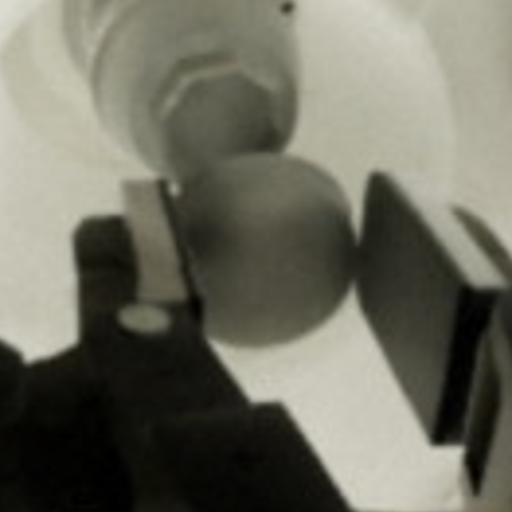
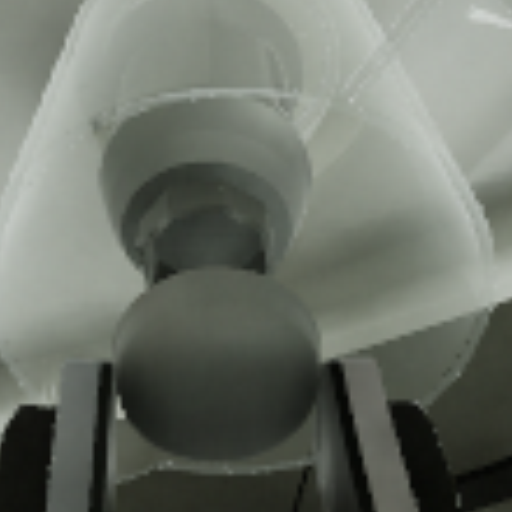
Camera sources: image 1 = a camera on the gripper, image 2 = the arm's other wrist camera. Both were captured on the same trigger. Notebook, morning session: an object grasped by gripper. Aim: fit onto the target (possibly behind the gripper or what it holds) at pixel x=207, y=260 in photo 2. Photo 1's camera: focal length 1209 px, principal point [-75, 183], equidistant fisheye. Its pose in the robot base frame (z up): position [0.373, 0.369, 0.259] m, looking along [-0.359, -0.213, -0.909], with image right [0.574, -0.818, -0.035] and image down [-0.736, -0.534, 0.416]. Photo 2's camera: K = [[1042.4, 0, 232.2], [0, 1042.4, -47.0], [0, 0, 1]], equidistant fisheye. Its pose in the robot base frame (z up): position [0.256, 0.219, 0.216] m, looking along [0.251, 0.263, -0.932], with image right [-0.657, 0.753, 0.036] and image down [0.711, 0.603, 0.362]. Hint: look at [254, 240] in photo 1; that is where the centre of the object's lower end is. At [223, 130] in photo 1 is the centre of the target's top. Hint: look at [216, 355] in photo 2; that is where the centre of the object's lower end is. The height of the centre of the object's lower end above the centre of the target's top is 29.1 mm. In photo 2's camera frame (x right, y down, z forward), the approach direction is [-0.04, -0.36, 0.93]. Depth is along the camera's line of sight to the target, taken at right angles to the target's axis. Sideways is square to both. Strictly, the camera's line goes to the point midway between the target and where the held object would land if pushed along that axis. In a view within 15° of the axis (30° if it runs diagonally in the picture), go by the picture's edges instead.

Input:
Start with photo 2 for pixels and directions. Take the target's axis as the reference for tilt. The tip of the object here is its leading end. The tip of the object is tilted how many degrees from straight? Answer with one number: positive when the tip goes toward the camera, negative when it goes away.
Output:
-8°
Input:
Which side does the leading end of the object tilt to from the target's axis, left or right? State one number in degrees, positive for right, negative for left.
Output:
-1
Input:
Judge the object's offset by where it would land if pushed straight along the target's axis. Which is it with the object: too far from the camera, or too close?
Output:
Too close to the camera, 5.4 mm.
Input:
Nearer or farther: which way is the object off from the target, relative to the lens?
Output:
Nearer
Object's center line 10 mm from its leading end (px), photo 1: [267, 282]
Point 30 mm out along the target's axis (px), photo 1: [262, 209]
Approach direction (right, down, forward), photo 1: [0.03, -0.42, 0.91]
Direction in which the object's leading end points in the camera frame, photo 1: [0.04, -0.54, 0.84]
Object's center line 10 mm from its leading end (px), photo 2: [219, 397]
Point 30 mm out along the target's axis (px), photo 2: [210, 385]
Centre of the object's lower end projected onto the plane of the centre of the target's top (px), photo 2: [212, 235]
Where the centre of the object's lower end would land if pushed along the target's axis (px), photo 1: [218, 160]
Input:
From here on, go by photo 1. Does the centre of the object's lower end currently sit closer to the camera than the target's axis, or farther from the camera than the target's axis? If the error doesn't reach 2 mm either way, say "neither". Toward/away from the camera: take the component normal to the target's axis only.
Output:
Farther
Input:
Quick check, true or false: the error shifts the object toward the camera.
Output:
False
